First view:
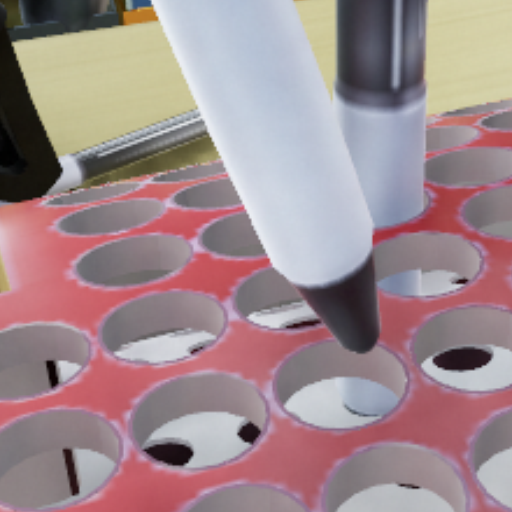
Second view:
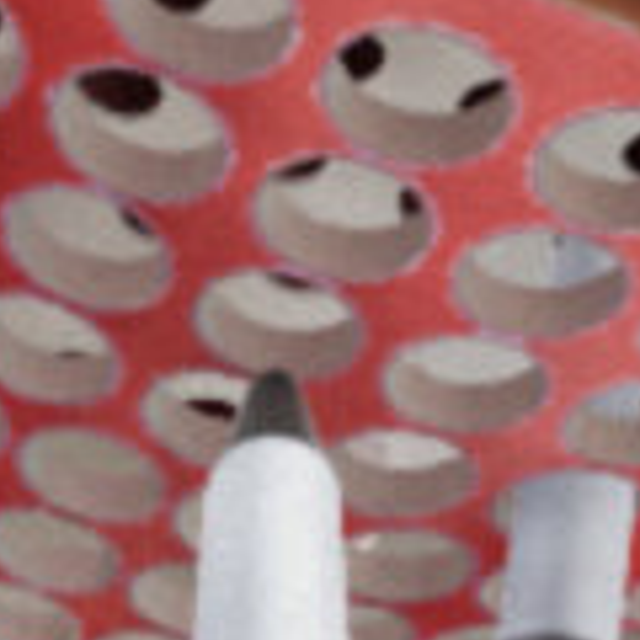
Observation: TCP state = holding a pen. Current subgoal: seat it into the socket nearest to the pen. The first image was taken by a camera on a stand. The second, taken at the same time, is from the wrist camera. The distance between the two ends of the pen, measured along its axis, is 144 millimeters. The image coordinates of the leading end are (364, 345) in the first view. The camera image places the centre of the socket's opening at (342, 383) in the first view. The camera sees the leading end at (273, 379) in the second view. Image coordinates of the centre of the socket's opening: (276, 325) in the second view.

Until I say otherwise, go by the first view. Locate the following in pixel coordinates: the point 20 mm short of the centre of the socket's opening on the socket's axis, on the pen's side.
(334, 217)
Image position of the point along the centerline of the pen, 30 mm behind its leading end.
(260, 92)
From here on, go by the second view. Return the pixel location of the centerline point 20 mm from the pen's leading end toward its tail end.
(271, 556)
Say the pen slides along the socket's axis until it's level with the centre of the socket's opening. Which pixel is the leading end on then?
(279, 349)
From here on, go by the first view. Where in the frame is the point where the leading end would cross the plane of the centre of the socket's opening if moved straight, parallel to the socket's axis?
(365, 369)
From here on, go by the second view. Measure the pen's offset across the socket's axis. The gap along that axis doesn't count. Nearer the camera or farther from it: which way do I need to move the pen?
Nearer the camera.
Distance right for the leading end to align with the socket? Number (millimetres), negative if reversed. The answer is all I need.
-1
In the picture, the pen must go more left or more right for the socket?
More left
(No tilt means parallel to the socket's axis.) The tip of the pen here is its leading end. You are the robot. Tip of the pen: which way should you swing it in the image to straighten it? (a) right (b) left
a
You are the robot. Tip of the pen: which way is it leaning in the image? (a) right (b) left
b
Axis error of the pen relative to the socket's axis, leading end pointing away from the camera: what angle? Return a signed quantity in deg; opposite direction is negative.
14
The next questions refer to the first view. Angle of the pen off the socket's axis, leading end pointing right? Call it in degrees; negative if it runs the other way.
16
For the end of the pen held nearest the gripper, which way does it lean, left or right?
left
